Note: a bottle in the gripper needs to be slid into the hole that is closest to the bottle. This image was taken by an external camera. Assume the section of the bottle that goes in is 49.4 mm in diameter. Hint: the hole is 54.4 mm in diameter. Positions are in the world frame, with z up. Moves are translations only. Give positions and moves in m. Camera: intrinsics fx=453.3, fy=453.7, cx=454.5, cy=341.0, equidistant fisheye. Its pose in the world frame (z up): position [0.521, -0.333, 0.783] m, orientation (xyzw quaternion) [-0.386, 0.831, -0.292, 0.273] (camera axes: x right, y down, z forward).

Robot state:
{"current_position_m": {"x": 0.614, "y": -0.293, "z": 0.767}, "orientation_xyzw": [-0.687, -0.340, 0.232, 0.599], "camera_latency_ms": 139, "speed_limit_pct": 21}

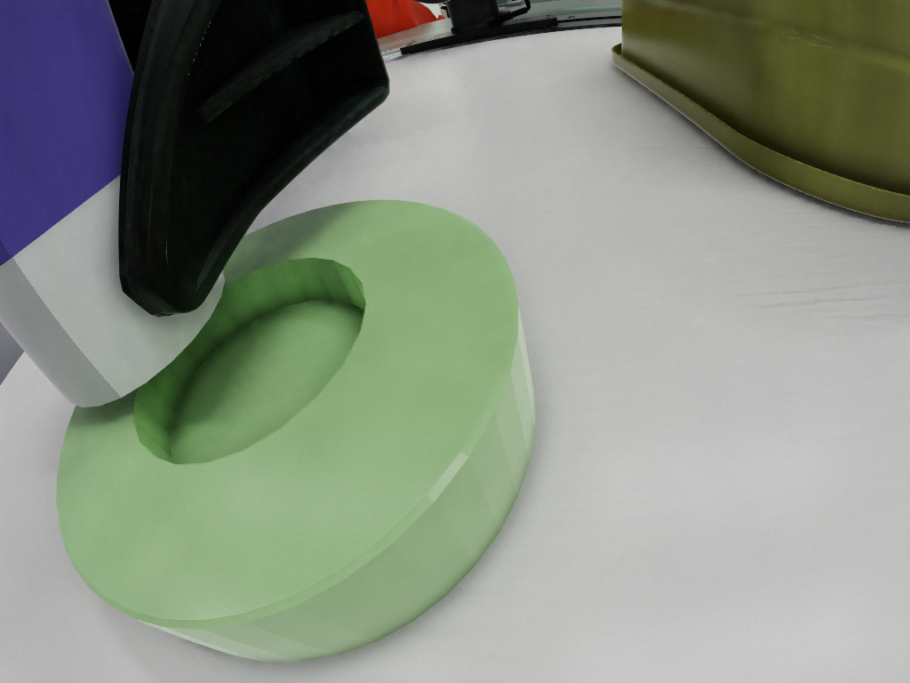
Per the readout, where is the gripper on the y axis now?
-0.293
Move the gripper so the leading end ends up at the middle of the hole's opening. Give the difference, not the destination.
{"x": -0.025, "y": -0.021, "z": -0.006}
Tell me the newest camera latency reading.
139 ms
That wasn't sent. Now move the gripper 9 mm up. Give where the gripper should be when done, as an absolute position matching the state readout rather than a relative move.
{"x": 0.614, "y": -0.293, "z": 0.776}
